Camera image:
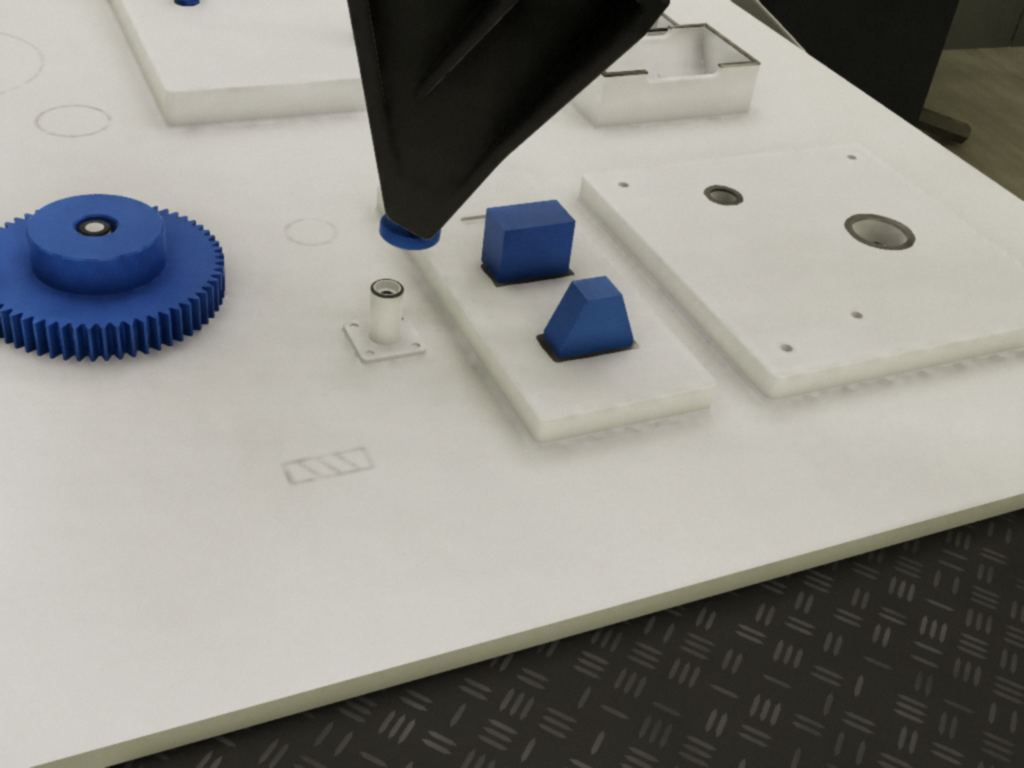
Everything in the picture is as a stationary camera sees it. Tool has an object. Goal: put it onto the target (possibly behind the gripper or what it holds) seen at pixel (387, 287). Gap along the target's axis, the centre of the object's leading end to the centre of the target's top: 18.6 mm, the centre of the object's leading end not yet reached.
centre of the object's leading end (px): (409,235)
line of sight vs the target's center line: 57°
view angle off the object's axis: 61°
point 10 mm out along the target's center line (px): (389,253)
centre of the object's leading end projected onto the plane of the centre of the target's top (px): (404,300)

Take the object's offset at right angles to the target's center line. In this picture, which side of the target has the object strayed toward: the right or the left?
It has strayed toward the right.

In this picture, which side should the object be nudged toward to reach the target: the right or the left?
It should be nudged toward the left.

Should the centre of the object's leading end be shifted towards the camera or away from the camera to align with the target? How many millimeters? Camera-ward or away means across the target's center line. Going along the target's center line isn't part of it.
away, 5 mm
